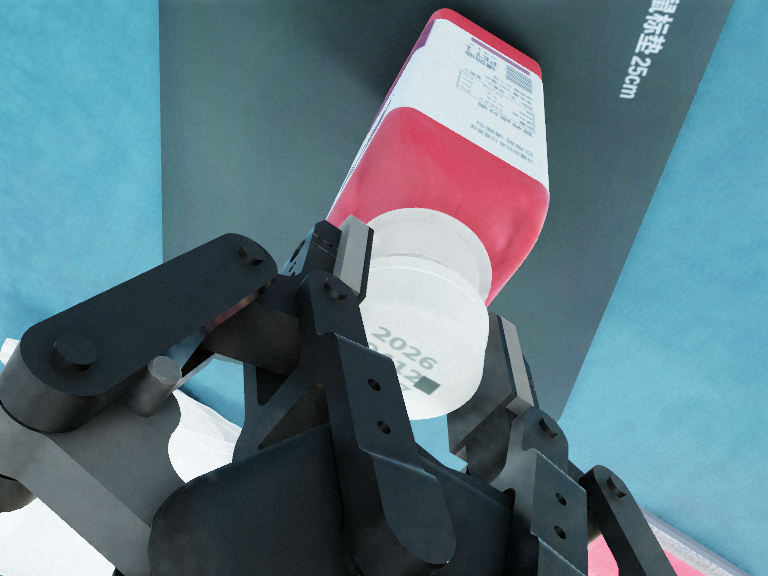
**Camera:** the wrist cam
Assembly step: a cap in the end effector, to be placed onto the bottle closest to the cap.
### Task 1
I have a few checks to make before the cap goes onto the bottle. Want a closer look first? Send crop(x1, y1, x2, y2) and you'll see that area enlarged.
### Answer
crop(290, 190, 540, 440)
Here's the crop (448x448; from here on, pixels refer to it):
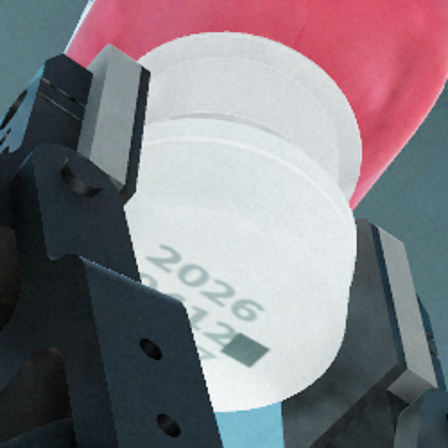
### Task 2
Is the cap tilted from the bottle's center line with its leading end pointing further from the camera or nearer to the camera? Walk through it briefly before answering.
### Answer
Leading end at (212, 230)
10 mm back along its center line: (201, 280)
If it were straight, that would be at (202, 273)
The difference has a component of 7.2 px further from the camera
At about 5.83 px/mm, that's 7.2 / 5.83 = 1.2 mm
Its rear end leans asin(1.2 / 10) = 7° that way, so its leading end points nearer to the camera
So: Nearer
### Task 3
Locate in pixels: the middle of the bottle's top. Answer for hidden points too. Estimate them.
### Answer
(214, 215)
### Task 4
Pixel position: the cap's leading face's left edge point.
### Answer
(73, 199)
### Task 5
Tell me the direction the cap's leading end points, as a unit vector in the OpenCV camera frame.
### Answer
[0.18, -0.64, 0.75]
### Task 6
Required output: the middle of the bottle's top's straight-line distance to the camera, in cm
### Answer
18.8 cm
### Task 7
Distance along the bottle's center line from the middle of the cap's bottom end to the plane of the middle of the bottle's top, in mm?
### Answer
3.5 mm
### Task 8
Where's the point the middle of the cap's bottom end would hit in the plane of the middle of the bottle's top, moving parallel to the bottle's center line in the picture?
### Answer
(215, 216)
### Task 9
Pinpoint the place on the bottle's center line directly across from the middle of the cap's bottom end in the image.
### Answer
(210, 229)
